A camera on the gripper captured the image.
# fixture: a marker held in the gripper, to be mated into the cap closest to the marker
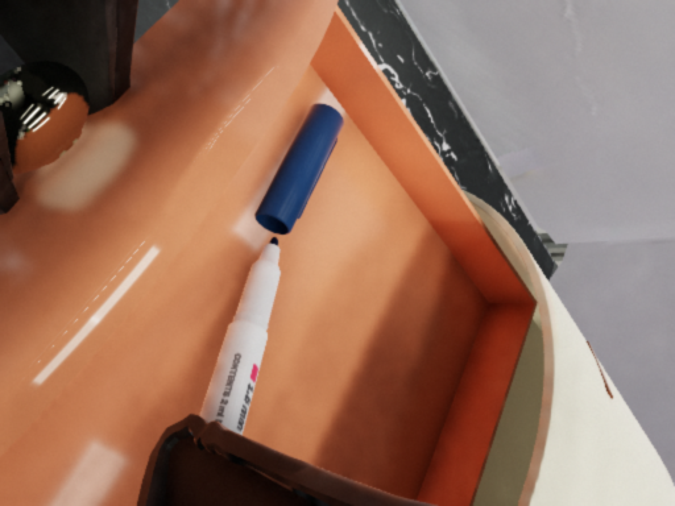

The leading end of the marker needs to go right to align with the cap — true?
No
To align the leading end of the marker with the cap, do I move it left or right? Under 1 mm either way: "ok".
Left
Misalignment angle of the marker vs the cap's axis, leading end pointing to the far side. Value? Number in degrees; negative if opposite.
+21
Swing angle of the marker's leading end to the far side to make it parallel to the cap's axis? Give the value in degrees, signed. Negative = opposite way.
-21
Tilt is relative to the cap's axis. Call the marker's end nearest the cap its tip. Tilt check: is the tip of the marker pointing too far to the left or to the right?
left
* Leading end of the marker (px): x=275, y=237
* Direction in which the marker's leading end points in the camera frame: [0.13, -0.72, 0.68]
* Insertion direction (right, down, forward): [0.37, -0.84, 0.41]
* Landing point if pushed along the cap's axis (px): x=279, y=230
